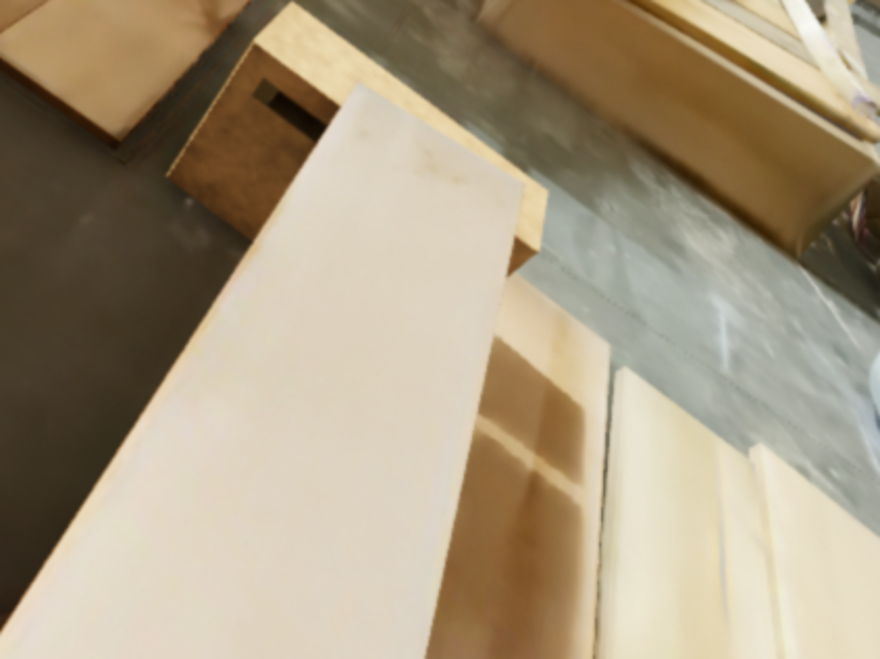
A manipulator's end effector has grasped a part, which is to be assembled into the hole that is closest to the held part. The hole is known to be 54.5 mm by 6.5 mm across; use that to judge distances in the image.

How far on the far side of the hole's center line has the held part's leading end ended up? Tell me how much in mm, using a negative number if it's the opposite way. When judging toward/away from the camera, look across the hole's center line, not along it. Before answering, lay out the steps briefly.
Leading end at [437, 137], hole at [347, 153]
Gap along the axis ≈ 1.7 mm
Pushed straight in, it lands at [438, 134]
Its miss has a component of 57.2 px towards the camera
Scale that way ≈ 2.92 px/mm
Offset = 57.2 / 2.92 = 19.6 mm
=> -19.6

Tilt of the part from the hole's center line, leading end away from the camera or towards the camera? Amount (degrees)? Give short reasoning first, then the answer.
Leading end at [437, 137]
50 mm back along its center line: [392, 248]
If it were straight, that would be at [391, 251]
The difference has a component of 3.2 px towards the camera
At about 3.48 px/mm, that's 3.2 / 3.48 = 0.9 mm
Its tail end leans asin(0.9 / 50) = 1° that way, so its leading end points away from the camera
=> Away, 1 deg

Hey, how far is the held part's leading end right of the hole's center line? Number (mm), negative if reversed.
20.4

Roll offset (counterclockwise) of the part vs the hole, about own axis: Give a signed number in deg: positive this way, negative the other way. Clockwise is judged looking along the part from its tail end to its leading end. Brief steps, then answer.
Across its leading end, its midline runs from [354, 87] to [521, 188]
Matched to the hole, that would run from [359, 79] to [515, 195]
So it's rolled about 7° counterclockwise
=> 7

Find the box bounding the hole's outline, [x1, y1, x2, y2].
[267, 90, 429, 215]

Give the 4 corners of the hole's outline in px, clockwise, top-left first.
[277, 90], [429, 202], [416, 215], [267, 105]
